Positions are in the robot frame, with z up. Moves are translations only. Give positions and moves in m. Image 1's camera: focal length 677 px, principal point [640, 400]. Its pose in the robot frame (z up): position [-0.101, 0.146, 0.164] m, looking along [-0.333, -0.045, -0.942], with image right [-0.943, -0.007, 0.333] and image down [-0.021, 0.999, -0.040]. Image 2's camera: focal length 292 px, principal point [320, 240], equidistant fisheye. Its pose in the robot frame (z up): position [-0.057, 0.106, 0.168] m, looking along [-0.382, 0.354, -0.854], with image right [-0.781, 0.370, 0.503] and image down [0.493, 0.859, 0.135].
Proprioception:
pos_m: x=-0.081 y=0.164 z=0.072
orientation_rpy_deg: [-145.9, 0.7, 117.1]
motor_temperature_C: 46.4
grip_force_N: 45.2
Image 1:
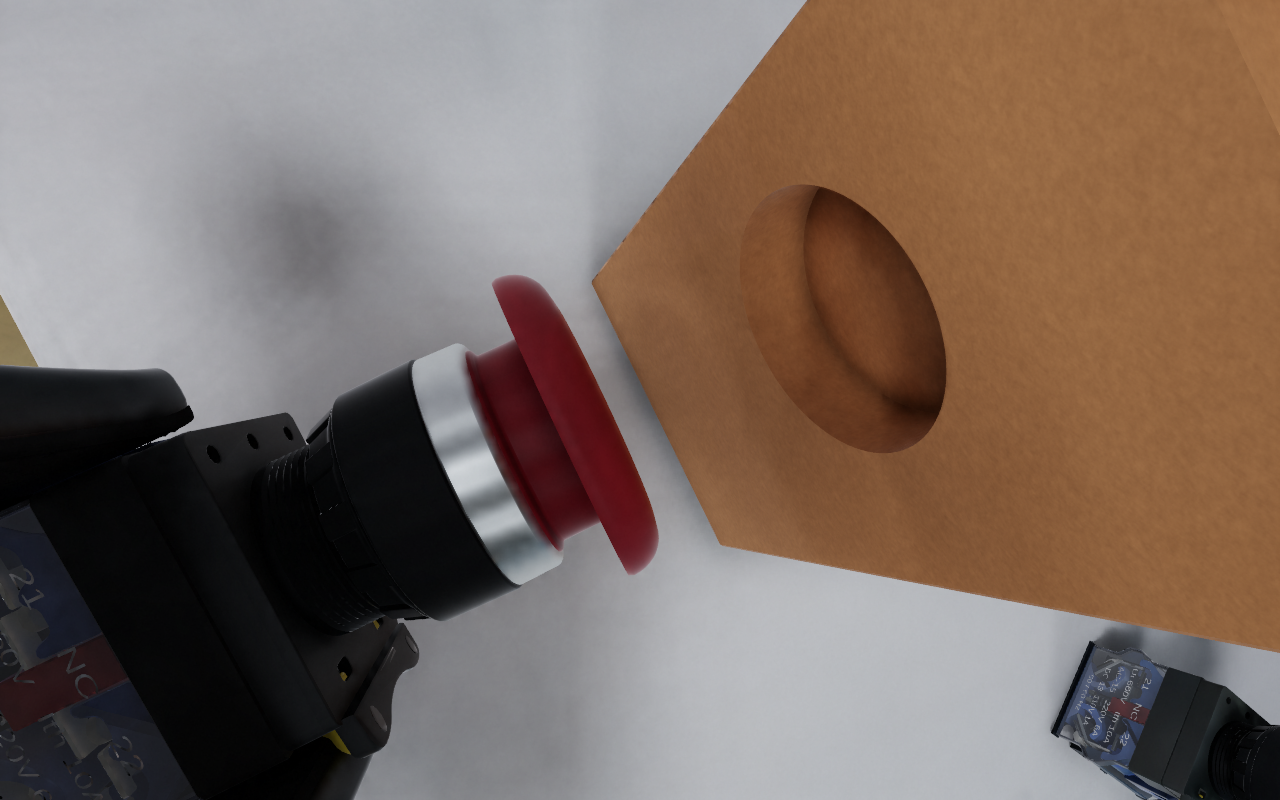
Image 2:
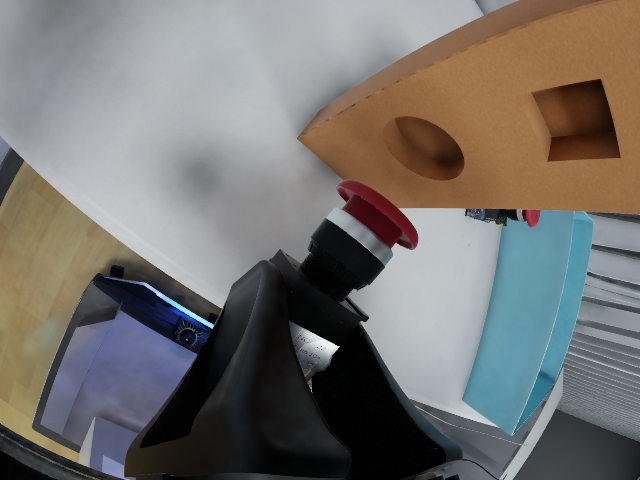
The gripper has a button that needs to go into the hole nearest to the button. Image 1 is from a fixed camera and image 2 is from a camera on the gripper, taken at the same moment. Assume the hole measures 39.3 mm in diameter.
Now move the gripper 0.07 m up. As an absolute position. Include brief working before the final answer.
Now at x=-0.081 y=0.164 z=0.072
Move by x=0.000 y=0.000 z=0.070
x: -0.081 + 0.000 = -0.081
y: 0.164 + 0.000 = 0.164
z: 0.072 + 0.070 = 0.142
So: x=-0.081 y=0.164 z=0.142
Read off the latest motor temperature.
46.4 C
